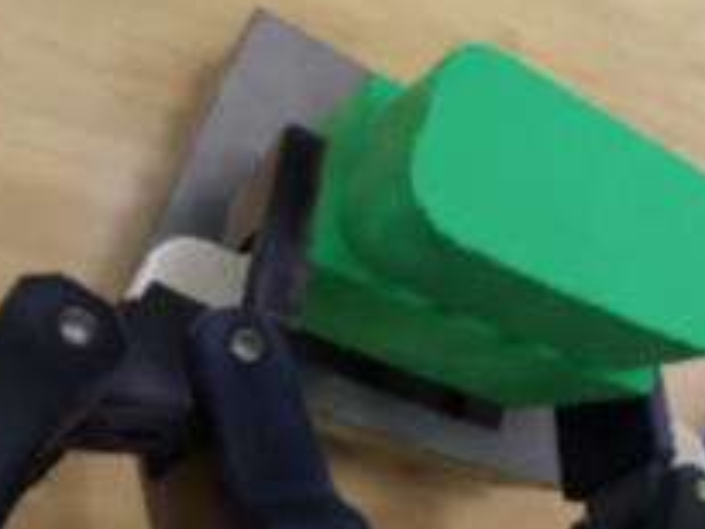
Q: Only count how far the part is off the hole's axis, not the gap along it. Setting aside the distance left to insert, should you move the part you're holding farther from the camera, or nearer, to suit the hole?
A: Nearer
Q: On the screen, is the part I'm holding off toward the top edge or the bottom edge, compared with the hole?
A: top
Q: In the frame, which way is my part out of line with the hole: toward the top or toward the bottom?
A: top
